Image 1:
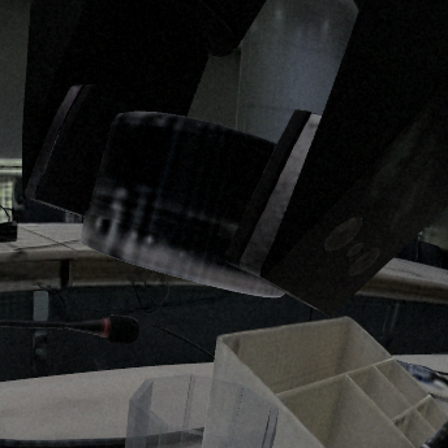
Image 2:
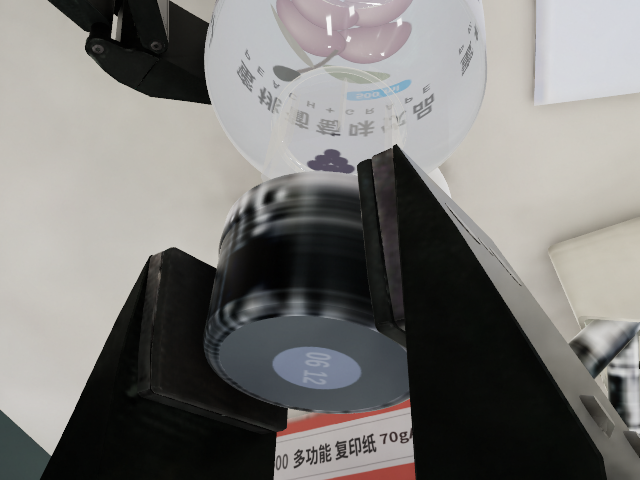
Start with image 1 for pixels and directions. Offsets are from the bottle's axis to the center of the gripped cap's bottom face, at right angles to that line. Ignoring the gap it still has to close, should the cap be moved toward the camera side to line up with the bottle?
No
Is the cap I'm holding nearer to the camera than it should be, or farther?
It's nearer than it should be.
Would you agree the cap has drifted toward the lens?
Yes
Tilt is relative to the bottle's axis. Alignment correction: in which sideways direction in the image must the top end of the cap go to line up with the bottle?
Left
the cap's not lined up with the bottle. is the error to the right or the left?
to the left
